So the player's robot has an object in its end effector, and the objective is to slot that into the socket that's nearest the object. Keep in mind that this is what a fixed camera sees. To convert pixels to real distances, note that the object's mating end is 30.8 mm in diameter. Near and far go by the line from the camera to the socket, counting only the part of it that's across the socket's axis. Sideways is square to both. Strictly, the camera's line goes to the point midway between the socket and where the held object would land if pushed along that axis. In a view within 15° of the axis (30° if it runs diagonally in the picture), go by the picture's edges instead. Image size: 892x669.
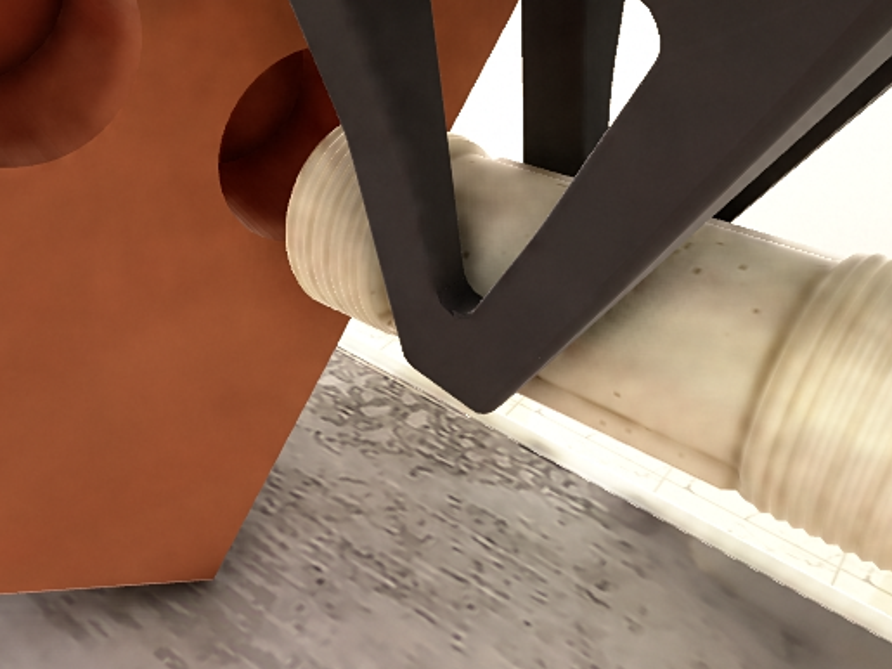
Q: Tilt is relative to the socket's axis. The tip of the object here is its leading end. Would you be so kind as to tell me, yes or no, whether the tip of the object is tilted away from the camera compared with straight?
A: No
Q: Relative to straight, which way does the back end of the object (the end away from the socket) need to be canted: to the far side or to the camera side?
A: Camera side
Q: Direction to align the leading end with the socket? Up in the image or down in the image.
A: up
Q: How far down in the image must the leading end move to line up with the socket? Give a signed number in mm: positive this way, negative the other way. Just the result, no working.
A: -3.4
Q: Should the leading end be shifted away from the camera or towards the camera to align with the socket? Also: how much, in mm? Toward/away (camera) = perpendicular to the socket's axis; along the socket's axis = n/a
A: 3.6 mm towards
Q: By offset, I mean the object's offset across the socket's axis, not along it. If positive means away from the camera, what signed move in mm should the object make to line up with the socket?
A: -3.6 mm
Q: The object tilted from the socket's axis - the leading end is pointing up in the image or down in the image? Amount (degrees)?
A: 14° down
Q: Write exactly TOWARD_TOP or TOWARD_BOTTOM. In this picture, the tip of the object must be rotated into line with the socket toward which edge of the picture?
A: TOWARD_TOP
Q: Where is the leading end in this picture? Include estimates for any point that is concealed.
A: (352, 209)
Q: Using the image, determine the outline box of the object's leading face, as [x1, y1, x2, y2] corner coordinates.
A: [280, 111, 415, 300]
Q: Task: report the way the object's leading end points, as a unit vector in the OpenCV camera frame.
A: [-0.72, -0.36, 0.60]
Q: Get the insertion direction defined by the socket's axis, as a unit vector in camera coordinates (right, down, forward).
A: [-0.52, -0.54, 0.66]
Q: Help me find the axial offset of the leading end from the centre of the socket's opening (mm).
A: 12.6
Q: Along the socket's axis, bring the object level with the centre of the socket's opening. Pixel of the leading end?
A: (313, 176)
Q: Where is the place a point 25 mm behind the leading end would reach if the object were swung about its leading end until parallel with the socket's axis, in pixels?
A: (447, 288)
